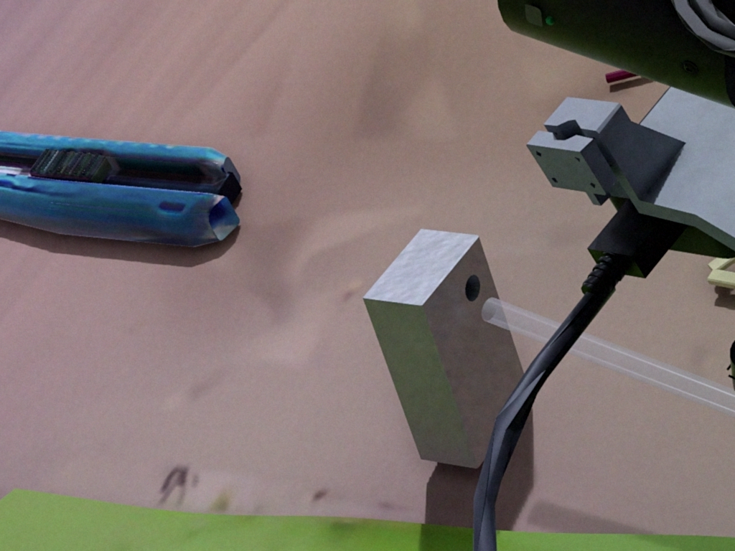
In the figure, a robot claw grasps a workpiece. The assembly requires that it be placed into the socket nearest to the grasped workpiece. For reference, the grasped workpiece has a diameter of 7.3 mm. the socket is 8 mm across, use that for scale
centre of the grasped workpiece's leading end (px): [489, 309]
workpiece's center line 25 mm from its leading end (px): [556, 335]
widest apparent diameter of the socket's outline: 27 px
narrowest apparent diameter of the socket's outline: 15 px
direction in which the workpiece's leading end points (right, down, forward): [-0.75, -0.29, 0.59]
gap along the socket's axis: 8 mm
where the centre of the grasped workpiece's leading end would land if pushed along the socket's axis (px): [466, 306]
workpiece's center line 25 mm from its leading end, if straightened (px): [560, 318]

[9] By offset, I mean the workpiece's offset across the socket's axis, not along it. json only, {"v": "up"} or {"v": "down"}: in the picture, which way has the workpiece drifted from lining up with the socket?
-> {"v": "down"}

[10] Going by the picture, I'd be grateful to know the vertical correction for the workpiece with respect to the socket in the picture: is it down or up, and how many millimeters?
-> Up, 6 mm

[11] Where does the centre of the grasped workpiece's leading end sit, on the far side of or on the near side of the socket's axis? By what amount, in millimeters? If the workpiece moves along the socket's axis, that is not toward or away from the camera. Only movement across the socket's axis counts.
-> 2 mm to the near side

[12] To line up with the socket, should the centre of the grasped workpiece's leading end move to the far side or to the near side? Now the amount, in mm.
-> 2 mm to the far side

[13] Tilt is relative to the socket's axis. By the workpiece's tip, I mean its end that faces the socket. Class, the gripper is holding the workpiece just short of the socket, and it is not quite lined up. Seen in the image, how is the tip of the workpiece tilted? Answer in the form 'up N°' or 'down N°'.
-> up 11.5°

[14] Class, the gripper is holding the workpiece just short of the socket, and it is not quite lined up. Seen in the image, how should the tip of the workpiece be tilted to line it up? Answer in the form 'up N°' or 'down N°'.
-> down 11.5°

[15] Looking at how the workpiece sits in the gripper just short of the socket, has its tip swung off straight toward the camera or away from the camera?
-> Its tip has swung 1.5° away from the camera.

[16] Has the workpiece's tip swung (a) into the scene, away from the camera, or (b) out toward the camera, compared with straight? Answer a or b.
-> a
